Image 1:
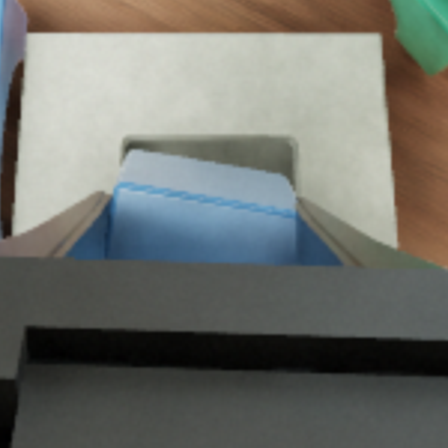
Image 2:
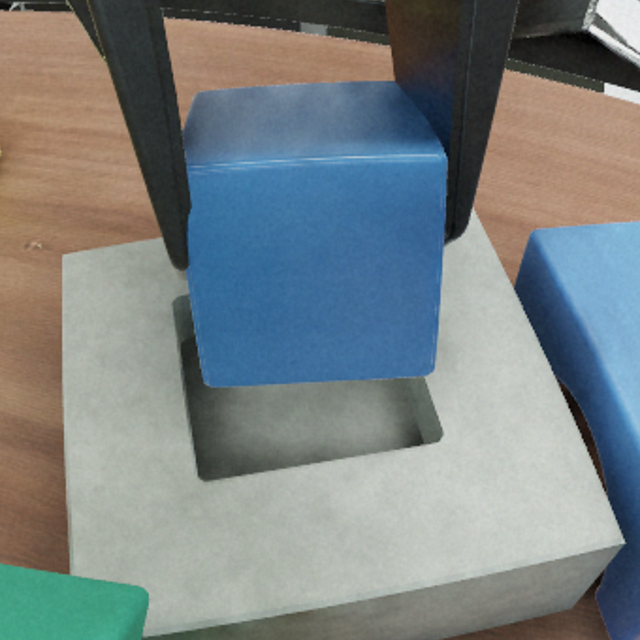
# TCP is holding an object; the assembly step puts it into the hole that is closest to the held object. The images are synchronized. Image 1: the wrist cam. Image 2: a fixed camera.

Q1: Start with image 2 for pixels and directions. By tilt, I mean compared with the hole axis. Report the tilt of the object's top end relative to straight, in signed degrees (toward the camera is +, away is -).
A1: -15°
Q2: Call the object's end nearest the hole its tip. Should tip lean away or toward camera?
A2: away
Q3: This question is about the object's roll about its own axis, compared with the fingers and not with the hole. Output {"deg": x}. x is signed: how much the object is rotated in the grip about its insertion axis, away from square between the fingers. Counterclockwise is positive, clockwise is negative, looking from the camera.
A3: {"deg": -8}
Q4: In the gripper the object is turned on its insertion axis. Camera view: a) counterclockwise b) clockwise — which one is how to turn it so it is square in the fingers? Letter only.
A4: a
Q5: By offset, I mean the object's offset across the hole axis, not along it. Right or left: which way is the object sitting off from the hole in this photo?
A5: right
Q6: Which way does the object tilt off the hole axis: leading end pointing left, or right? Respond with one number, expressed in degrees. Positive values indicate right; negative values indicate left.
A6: 3
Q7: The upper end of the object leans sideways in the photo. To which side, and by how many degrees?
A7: Left, 3°
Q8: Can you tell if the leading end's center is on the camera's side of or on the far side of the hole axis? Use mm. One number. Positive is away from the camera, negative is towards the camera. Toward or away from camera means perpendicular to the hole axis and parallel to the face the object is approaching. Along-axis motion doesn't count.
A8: 3.0
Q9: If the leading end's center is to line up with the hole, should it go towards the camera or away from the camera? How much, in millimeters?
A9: towards, 3.0 mm
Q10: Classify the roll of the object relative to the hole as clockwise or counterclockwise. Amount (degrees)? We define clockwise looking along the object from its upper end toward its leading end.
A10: clockwise, 9°
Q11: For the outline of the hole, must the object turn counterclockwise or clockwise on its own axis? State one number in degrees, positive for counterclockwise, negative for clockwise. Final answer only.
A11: 9
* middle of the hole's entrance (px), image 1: [210, 230]
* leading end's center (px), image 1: [195, 245]
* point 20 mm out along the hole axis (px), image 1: [212, 226]
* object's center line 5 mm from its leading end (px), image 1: [195, 253]
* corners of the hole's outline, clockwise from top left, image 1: [121, 134], [298, 135], [306, 333], [115, 332]
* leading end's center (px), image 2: [315, 321]
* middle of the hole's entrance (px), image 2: [299, 363]
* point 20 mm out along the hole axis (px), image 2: [299, 260]
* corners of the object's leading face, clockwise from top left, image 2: [215, 274], [405, 264], [437, 379], [202, 392]
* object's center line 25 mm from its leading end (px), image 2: [307, 148]
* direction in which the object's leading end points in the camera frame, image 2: [0.06, 0.74, 0.67]
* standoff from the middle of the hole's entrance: 5.5 mm
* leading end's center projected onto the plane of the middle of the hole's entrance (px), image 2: [314, 346]
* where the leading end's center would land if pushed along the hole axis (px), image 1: [195, 245]
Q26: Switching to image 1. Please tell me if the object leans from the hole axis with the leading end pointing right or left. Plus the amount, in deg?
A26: 0°
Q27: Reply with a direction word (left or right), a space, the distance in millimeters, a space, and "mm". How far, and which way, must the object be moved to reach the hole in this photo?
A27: right 2.7 mm
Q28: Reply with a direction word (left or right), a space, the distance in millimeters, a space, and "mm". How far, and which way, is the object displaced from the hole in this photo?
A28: left 2.7 mm
